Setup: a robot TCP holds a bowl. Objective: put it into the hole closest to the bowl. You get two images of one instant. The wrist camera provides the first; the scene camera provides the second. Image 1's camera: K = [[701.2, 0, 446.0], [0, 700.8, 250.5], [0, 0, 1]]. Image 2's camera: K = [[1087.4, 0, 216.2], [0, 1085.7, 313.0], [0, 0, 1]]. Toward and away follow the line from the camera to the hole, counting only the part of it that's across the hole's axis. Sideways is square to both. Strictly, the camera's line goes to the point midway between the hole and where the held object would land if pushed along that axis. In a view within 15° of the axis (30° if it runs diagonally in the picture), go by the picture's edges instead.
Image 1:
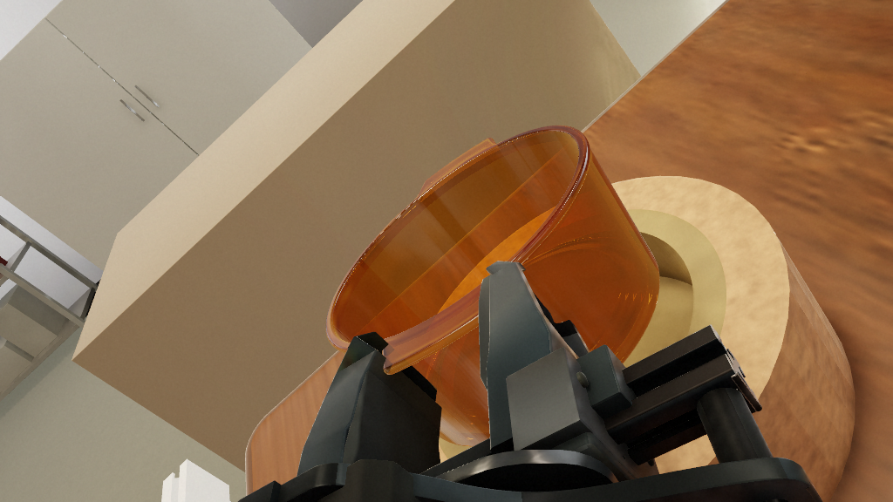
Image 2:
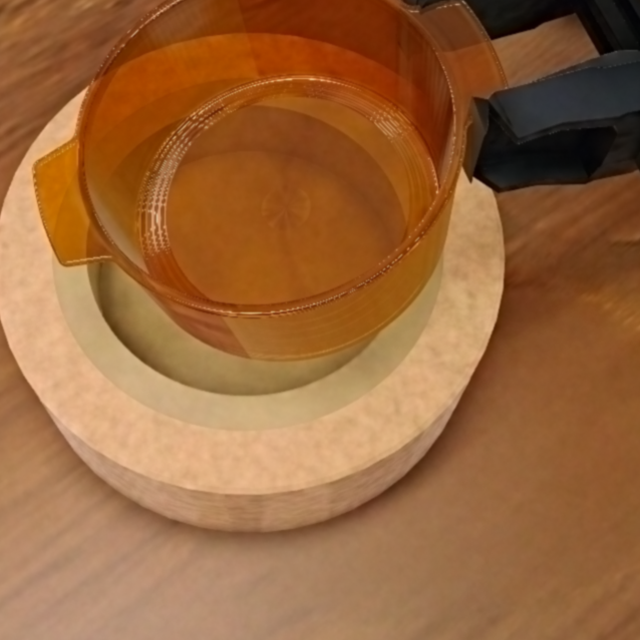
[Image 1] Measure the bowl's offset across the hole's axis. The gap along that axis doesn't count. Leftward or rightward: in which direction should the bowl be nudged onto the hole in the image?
Rightward
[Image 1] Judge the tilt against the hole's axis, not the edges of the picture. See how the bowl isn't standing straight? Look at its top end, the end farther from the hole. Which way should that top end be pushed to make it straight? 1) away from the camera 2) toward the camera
2
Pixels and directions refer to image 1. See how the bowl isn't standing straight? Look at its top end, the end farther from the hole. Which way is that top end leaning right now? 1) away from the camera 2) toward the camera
1
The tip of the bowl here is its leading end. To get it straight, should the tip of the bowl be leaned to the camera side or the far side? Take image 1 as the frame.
Lean it 7° to the far side.
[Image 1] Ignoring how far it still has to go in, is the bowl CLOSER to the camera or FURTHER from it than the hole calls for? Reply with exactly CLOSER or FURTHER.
CLOSER
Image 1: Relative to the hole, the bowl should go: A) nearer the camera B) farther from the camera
B
